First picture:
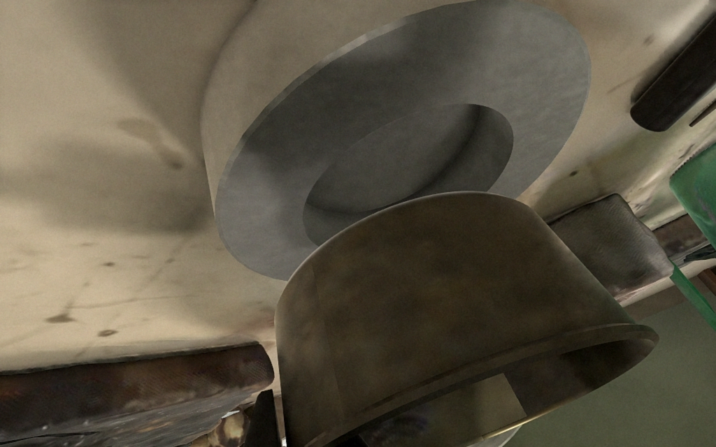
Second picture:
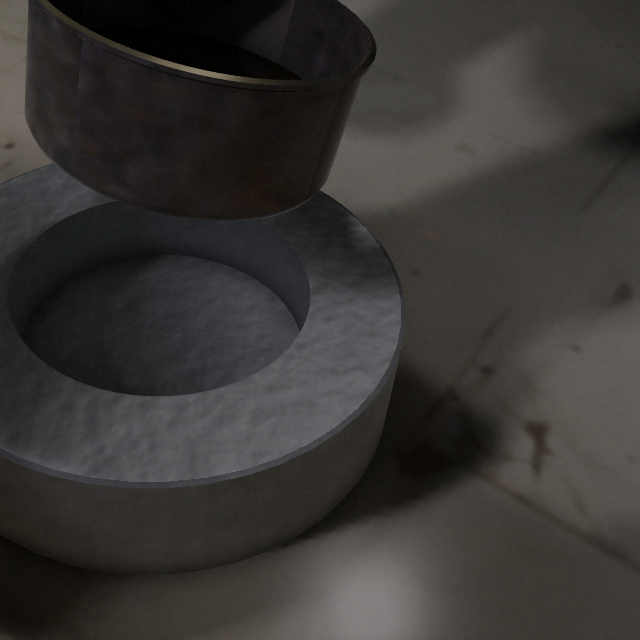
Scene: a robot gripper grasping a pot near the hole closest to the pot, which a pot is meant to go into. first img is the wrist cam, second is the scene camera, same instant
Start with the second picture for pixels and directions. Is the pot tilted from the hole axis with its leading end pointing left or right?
Left
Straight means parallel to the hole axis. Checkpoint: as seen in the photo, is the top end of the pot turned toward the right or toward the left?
right
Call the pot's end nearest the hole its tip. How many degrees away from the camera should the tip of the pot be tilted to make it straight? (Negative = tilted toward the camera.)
5°
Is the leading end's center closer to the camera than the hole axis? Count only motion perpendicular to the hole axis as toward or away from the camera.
No
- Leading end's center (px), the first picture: [409, 285]
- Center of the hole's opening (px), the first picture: [409, 195]
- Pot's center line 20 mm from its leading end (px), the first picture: [436, 349]
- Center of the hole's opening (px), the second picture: [162, 285]
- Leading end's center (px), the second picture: [181, 142]
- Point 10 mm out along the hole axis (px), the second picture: [162, 257]
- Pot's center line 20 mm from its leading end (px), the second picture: [194, 72]
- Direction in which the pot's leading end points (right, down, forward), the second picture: [-0.25, 0.77, 0.59]
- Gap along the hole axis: 34.9 mm
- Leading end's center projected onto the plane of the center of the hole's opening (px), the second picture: [181, 244]
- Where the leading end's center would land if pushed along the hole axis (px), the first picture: [368, 196]
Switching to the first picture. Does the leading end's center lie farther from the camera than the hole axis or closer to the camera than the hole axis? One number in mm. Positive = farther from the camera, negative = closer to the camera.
-12.6
